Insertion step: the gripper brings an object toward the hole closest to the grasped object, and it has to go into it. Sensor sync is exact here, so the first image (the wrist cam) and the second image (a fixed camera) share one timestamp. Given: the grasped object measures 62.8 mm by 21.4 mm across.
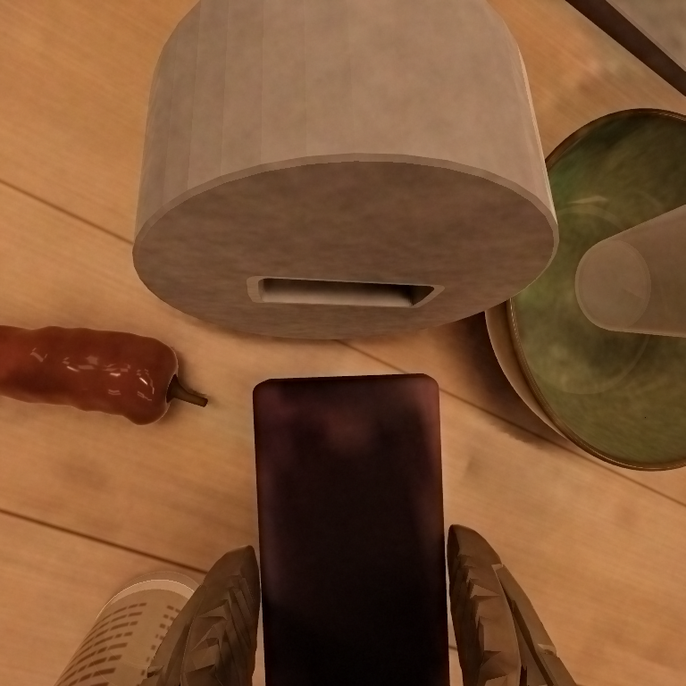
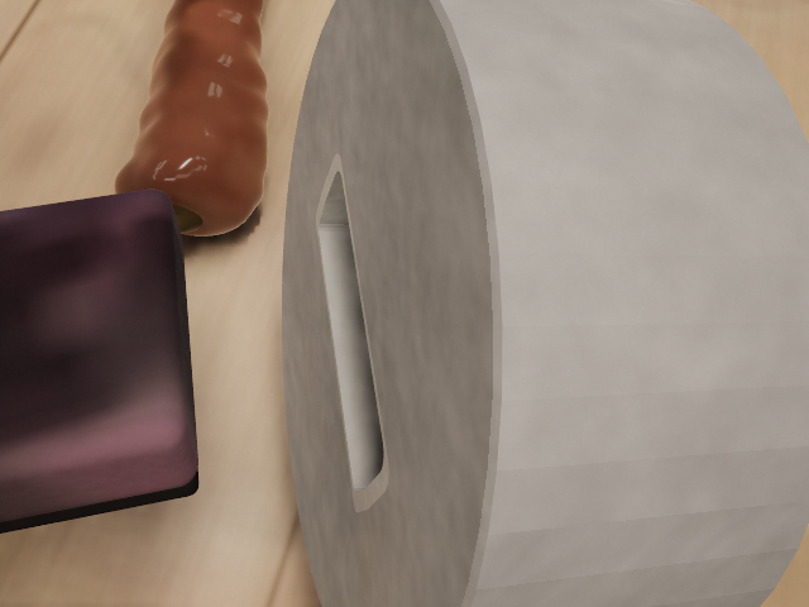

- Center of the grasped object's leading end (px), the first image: (345, 376)
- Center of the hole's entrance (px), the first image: (346, 294)
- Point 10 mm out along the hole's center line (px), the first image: (347, 319)
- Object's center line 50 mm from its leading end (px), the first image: (350, 516)
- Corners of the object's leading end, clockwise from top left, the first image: (252, 383), (267, 376), (426, 371), (437, 377)
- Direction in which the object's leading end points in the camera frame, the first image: [-0.04, -1.00, -0.01]
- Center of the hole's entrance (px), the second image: (347, 327)
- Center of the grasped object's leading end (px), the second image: (186, 327)
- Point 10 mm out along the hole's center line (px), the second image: (297, 327)
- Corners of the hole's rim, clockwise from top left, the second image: (339, 163), (386, 465), (355, 500), (317, 222)
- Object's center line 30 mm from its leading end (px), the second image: (21, 356)
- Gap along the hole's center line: 30.7 mm
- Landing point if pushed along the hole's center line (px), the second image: (344, 325)
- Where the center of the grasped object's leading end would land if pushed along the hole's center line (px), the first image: (341, 295)
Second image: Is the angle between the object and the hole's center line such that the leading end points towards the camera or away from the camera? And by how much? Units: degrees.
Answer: Towards, 11 deg
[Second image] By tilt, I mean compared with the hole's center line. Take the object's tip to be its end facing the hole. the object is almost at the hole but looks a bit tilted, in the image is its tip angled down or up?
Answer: its tip is angled up.
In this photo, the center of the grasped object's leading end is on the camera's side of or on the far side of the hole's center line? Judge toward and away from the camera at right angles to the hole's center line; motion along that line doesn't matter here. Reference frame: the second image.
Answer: Far side
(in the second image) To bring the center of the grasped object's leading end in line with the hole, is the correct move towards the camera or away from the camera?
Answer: Towards
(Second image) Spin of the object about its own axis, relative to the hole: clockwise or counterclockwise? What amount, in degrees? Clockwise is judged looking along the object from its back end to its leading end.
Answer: Counterclockwise, 15 deg
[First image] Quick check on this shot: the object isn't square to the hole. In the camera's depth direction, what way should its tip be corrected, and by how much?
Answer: Away from the camera, 14°
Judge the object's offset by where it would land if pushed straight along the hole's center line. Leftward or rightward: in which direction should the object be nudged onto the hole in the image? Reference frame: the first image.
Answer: Rightward
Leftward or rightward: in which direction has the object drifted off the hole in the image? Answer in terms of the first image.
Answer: Leftward
